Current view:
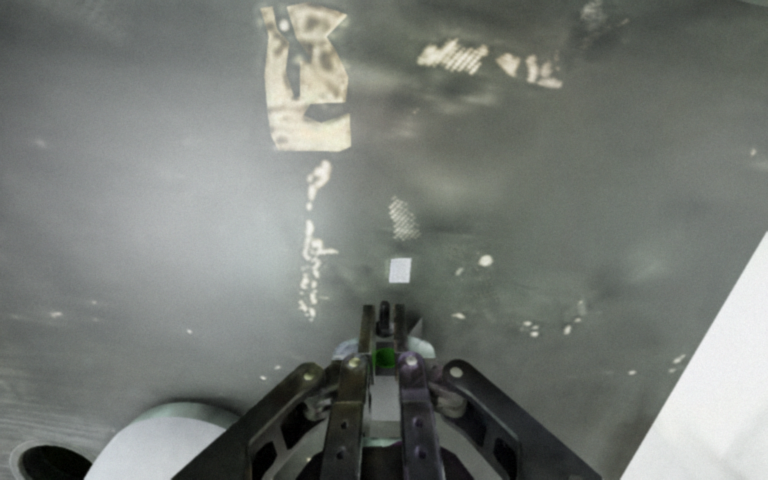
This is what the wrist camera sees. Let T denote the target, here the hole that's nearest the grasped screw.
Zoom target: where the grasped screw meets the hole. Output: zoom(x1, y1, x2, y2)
zoom(350, 290, 450, 390)
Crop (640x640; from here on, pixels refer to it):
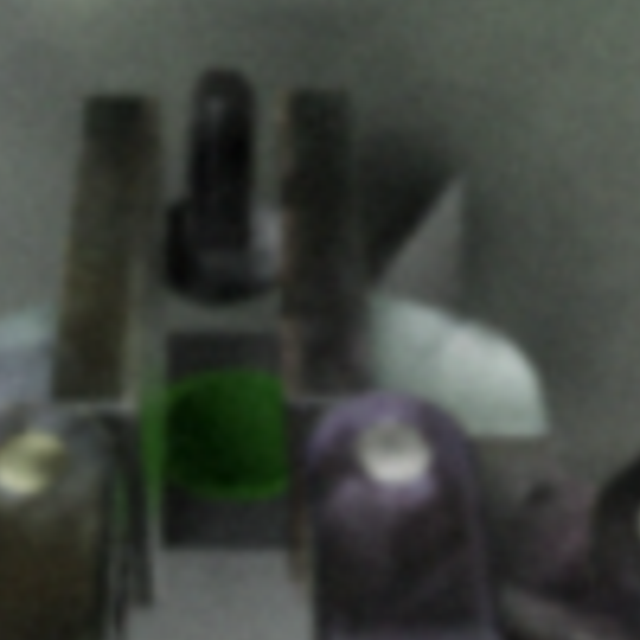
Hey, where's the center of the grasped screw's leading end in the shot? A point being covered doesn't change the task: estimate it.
(217, 279)
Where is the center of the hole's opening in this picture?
(235, 432)
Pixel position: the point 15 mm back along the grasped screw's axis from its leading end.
(220, 145)
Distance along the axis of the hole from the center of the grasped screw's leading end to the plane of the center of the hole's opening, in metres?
0.015 m
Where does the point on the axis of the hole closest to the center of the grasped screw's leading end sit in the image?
(235, 294)
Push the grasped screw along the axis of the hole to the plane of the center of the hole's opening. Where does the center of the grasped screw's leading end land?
(218, 416)
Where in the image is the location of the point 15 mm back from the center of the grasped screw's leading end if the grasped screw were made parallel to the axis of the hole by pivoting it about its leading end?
(216, 139)
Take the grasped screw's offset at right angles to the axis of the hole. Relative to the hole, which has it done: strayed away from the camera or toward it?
away
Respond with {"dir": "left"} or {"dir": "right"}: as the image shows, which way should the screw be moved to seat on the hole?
{"dir": "right"}
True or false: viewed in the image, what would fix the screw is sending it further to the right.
True
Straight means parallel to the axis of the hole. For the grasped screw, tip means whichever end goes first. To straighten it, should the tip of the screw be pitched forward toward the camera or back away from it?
The tip should be pitched forward toward the camera.
